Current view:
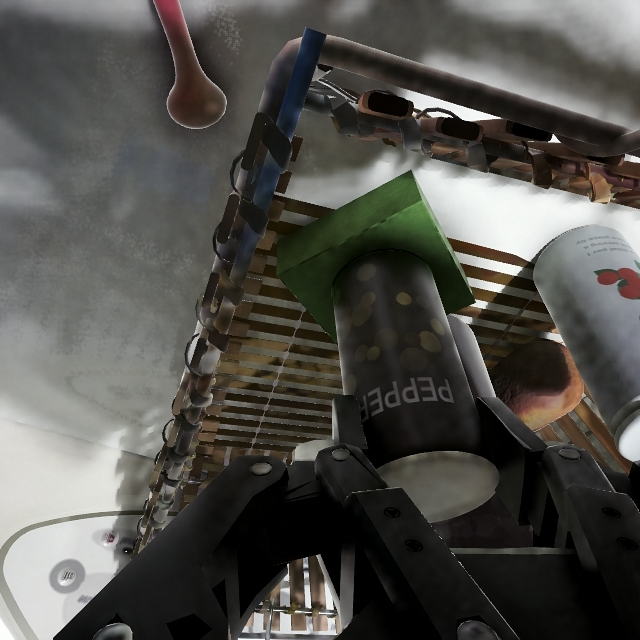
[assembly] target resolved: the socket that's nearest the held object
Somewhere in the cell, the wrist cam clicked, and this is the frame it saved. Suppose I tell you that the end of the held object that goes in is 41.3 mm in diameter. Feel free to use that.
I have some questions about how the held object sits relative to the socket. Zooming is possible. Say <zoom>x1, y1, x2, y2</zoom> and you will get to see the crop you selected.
<zoom>220, 190, 610, 580</zoom>
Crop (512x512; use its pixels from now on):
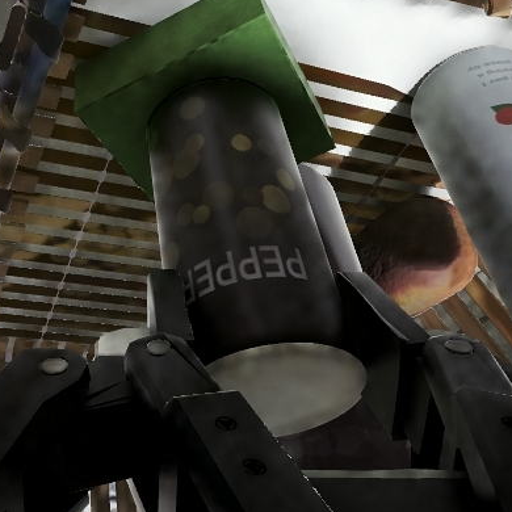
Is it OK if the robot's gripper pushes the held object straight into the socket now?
Not yet. Move the held object 2.0 mm further from the camera. Then guide it straight in.
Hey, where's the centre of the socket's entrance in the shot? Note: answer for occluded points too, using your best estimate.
x=213, y=130
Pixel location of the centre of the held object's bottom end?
x=212, y=127
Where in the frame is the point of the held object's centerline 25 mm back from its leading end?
x=226, y=185
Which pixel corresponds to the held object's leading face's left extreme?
x=149, y=141
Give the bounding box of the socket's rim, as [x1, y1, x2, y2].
[146, 76, 280, 177]
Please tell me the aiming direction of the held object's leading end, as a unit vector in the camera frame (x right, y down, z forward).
[-0.07, -0.71, 0.71]
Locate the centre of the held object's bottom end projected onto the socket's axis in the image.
x=213, y=132
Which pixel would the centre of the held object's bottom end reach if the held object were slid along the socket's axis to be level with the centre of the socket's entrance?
x=212, y=125
